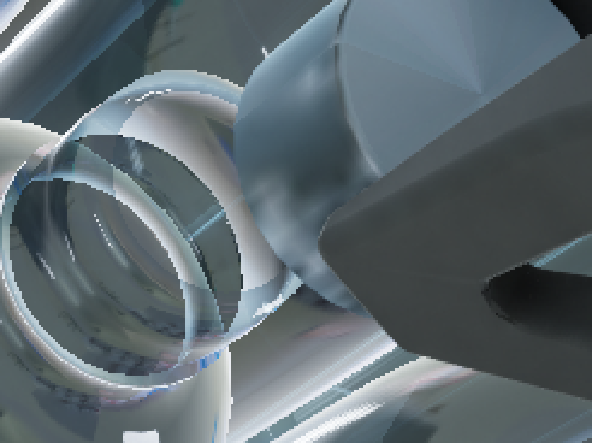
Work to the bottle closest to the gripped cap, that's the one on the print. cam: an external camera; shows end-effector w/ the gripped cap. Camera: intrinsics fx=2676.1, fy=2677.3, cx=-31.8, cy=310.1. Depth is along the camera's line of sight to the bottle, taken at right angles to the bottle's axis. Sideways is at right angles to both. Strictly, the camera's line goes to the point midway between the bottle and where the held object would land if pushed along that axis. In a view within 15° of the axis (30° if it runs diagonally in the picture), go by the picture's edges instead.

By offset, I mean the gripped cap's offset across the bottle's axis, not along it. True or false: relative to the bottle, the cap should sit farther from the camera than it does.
False
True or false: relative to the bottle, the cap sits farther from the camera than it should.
True
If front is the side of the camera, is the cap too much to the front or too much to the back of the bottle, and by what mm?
Too much to the back, 6 mm.
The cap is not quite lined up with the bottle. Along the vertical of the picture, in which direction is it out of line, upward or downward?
Downward
